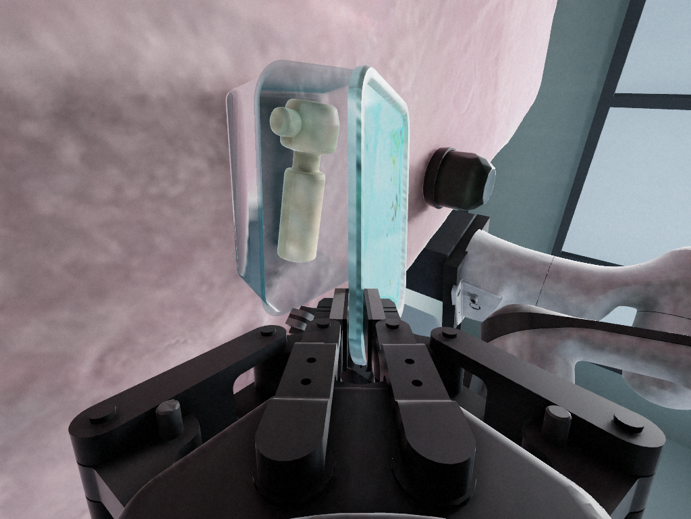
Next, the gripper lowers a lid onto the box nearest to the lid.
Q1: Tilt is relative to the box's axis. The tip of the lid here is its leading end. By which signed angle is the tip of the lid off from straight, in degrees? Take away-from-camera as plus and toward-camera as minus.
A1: -13°
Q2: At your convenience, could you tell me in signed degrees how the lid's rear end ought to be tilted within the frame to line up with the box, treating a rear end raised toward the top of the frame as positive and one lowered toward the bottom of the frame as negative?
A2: -13°
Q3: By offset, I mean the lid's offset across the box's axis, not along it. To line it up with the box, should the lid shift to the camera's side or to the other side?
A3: the camera's side
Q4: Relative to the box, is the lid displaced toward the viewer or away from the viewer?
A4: Away from the viewer
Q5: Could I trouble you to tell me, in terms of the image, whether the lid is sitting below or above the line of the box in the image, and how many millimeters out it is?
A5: Below, 7.1 mm
